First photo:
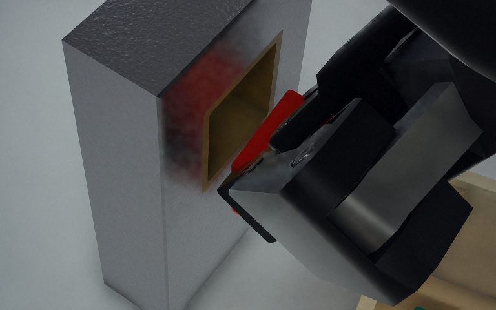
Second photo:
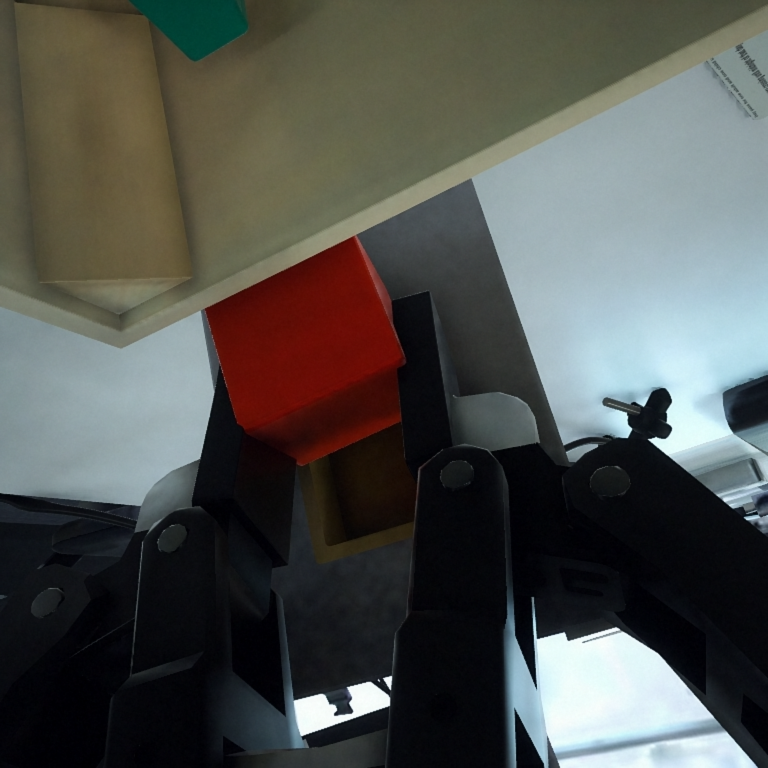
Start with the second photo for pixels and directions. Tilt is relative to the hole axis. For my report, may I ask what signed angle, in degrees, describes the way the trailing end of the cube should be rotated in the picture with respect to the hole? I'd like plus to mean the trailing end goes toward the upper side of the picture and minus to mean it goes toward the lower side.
-1.7°
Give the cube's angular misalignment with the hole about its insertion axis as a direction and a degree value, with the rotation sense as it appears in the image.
anticlockwise 6.7 deg
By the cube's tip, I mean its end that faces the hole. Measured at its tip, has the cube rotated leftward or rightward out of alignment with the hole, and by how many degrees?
Rightward, 1.7°
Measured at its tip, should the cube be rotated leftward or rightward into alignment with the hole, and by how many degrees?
Leftward, 1.7°
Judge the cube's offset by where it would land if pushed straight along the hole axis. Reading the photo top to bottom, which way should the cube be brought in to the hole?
Toward the bottom
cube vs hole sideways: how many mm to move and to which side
6.6 mm, right
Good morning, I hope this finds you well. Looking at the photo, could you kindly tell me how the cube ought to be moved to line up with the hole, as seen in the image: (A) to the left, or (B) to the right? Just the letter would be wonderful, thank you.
B
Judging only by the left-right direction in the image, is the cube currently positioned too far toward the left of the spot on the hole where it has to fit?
Yes
